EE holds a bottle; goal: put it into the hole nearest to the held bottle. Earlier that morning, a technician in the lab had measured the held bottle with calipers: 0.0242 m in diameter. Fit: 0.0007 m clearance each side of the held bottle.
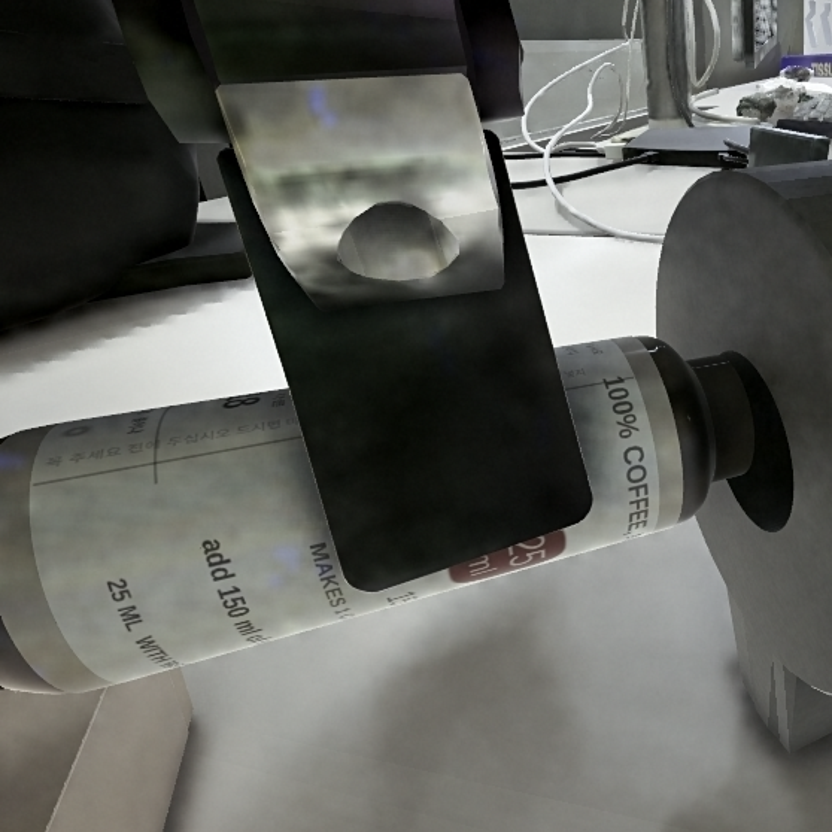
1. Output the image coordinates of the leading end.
x=726, y=415
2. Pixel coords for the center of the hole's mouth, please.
x=746, y=442
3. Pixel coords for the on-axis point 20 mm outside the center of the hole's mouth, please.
x=605, y=482
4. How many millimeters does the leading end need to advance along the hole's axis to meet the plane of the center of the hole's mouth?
3 mm
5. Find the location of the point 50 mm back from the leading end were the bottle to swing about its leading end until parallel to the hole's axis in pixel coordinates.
x=281, y=531
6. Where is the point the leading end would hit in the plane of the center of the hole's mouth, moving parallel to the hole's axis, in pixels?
x=748, y=409
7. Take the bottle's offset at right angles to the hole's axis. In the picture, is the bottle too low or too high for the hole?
It's too high in the picture.
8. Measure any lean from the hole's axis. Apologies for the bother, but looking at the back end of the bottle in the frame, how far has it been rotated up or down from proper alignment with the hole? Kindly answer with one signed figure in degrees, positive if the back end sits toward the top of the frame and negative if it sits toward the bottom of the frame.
+2°
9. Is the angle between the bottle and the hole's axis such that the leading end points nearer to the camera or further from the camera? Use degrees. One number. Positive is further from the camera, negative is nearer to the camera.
1
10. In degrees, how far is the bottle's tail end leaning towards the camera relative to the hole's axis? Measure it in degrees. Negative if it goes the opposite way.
1
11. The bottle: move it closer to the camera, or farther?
Farther
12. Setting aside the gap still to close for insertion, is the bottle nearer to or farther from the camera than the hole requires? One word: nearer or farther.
nearer
